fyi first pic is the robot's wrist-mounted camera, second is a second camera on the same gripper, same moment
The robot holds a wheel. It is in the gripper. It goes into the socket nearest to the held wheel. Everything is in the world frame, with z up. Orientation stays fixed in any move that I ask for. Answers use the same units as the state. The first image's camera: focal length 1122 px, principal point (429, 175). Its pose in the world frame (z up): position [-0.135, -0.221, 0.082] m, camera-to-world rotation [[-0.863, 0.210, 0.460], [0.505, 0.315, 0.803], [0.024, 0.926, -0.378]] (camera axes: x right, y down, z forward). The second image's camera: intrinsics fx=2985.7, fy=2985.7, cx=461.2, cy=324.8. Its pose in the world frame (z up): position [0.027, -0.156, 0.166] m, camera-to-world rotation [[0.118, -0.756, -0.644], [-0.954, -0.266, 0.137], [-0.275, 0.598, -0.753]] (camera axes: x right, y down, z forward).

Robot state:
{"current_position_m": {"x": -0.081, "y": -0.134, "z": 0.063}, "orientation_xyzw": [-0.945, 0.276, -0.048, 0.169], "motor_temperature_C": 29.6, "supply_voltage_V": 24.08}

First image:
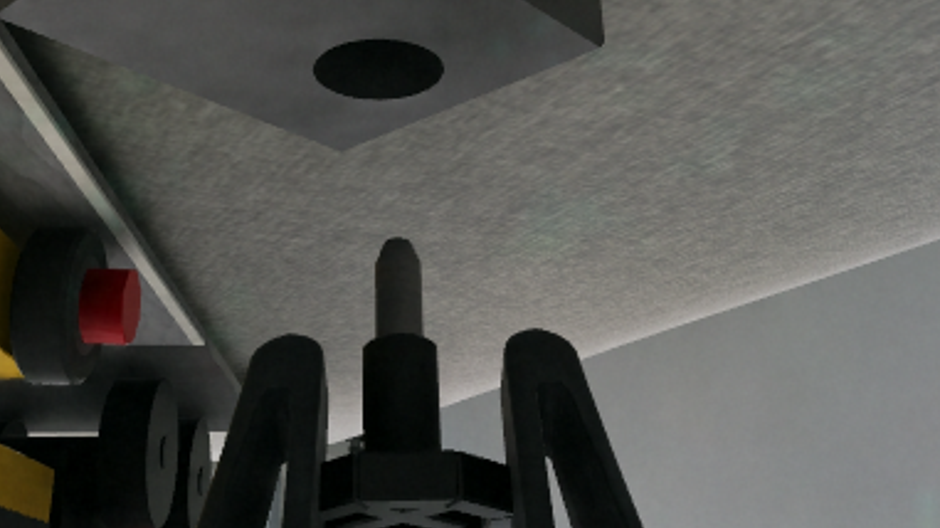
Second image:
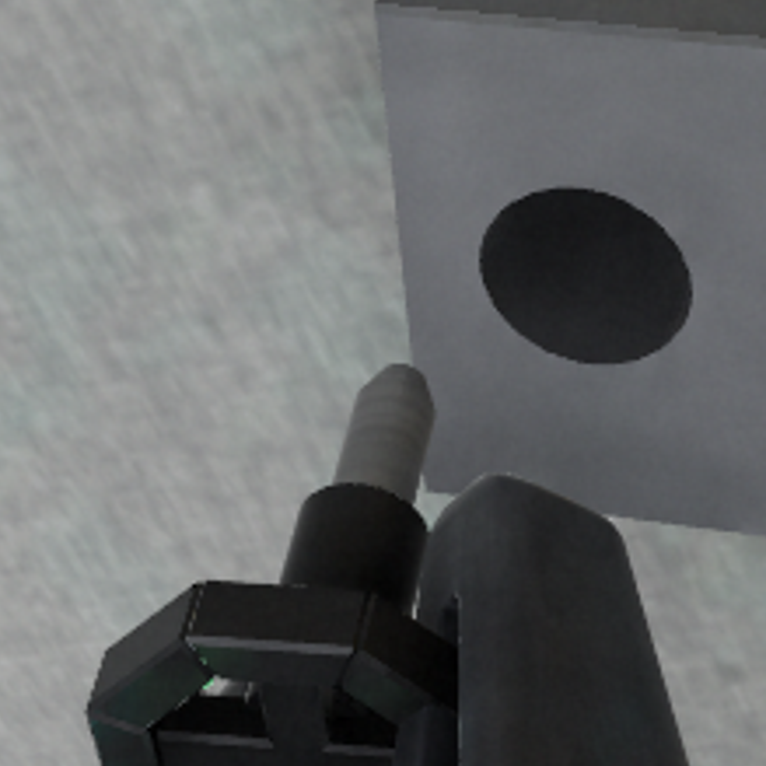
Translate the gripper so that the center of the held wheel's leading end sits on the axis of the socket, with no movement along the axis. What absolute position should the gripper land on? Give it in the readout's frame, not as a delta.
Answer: {"x": -0.083, "y": -0.141, "z": 0.063}
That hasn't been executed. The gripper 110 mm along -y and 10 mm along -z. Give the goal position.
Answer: {"x": -0.081, "y": -0.244, "z": 0.053}
